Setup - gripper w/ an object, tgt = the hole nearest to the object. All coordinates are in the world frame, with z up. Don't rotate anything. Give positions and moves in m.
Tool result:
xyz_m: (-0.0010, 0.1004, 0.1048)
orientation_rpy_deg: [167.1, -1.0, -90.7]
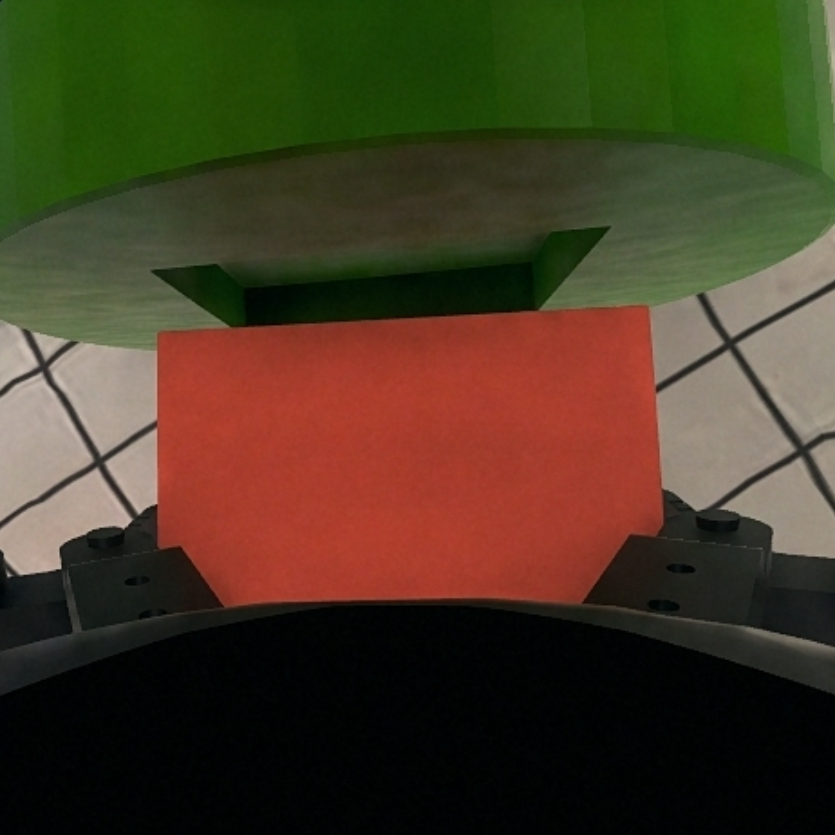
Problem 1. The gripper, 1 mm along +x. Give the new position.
(0.0000, 0.1004, 0.1048)
